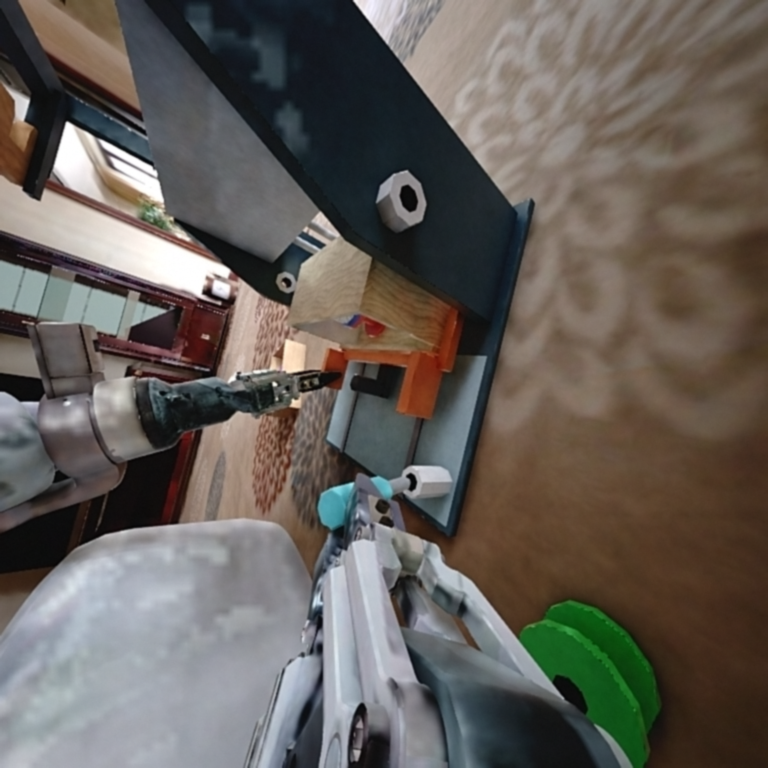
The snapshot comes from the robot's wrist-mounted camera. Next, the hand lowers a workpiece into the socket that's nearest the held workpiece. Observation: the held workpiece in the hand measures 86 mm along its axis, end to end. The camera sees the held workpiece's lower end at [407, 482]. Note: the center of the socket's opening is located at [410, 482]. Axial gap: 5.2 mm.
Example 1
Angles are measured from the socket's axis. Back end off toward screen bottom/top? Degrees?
Toward screen bottom, 7°
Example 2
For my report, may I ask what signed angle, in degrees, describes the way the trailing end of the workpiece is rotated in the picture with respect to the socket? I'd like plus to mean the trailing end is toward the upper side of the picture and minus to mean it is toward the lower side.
-7°
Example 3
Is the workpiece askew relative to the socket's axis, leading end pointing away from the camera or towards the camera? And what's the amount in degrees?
21° away
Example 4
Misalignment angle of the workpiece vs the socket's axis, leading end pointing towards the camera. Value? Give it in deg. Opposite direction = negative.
-21
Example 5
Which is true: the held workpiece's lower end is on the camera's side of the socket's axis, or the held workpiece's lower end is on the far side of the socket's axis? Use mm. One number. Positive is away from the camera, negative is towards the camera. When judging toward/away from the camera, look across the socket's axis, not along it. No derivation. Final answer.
-2
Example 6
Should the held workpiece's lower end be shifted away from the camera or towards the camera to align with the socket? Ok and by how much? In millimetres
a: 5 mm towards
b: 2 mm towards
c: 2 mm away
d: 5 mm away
c
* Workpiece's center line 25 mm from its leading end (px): [391, 487]
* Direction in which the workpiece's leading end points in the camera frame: [0.50, 0.18, 0.85]
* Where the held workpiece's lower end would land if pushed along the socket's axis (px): [412, 482]
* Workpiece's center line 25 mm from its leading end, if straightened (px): [381, 483]
